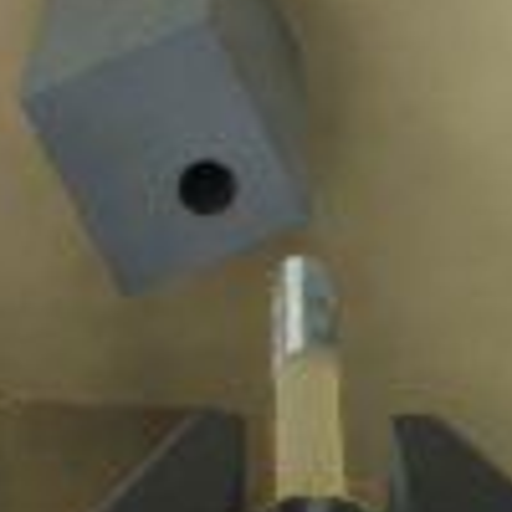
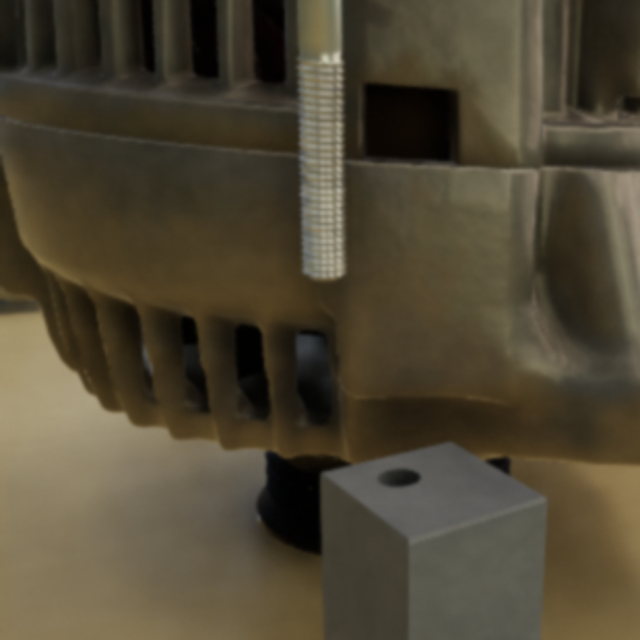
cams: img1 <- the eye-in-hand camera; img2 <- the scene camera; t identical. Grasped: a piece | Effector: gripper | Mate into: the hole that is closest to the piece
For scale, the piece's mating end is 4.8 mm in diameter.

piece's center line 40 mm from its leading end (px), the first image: (309, 459)
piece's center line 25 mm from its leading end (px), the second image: (320, 52)
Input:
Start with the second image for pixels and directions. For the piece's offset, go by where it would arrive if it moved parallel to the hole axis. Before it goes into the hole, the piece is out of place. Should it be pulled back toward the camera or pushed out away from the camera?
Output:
Pushed out
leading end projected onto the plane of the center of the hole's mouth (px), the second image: (329, 490)
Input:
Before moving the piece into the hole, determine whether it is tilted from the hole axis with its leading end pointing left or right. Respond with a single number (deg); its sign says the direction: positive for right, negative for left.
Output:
0
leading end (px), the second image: (324, 276)
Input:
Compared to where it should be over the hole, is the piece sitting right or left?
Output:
left
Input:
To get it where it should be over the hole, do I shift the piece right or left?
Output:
right
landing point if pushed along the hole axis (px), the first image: (299, 162)
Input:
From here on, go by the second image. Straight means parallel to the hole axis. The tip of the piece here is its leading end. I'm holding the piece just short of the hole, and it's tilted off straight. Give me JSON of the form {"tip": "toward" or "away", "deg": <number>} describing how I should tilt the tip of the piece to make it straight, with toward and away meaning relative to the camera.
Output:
{"tip": "toward", "deg": 7}
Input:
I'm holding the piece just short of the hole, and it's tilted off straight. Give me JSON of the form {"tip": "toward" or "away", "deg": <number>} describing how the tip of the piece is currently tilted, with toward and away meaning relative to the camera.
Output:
{"tip": "away", "deg": 7}
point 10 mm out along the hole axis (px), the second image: (399, 405)
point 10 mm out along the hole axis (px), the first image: (205, 228)
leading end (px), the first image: (303, 280)
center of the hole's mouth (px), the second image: (398, 477)
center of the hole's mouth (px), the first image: (207, 187)
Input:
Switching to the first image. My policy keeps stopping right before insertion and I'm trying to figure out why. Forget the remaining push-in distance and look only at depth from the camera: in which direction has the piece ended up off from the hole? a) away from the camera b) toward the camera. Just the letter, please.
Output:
b
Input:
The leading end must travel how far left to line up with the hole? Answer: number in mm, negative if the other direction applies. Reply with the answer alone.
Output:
8.5
